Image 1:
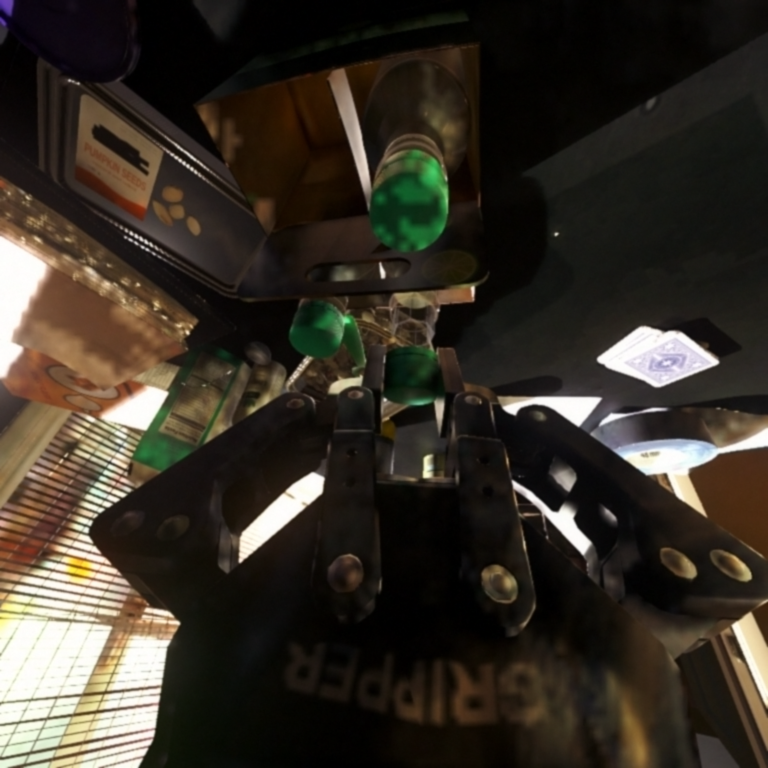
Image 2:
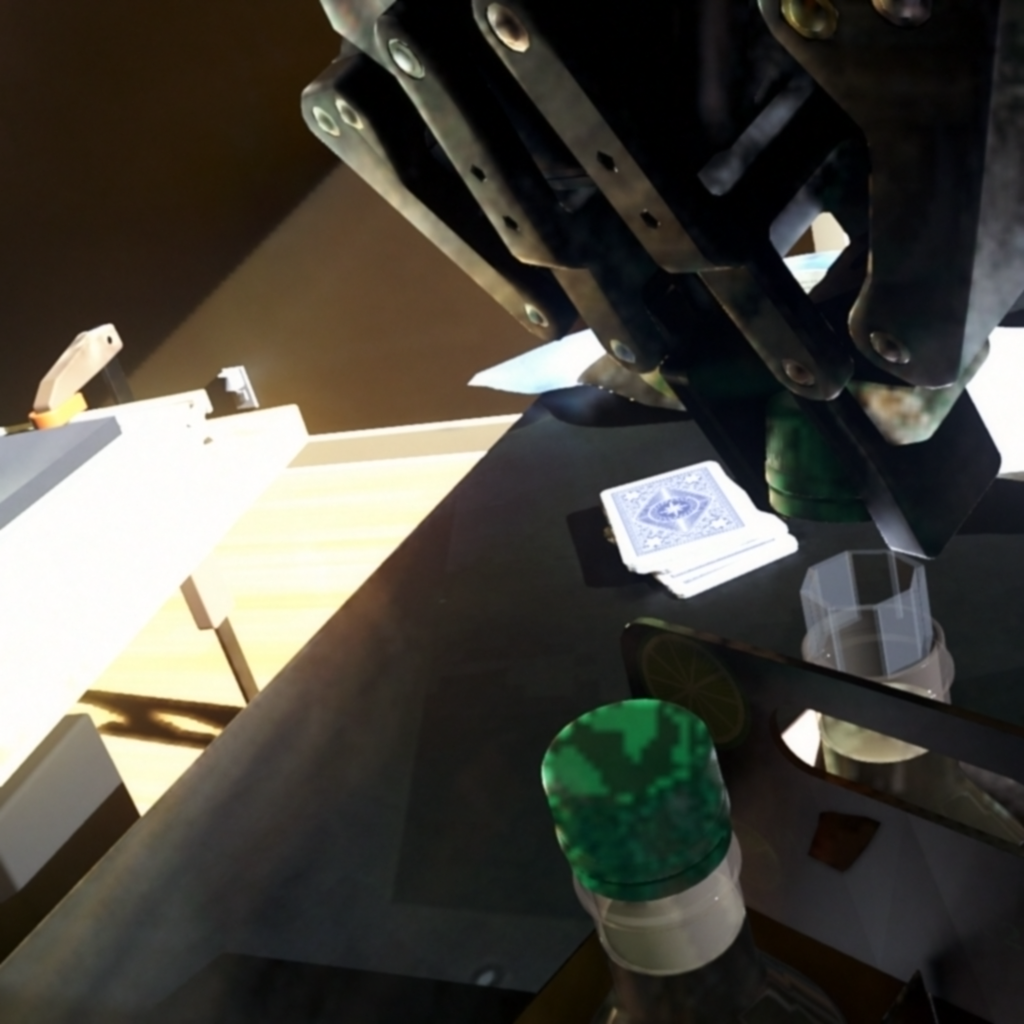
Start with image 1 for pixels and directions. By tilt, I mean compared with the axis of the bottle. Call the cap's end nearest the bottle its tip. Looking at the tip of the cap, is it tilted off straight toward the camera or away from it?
Toward
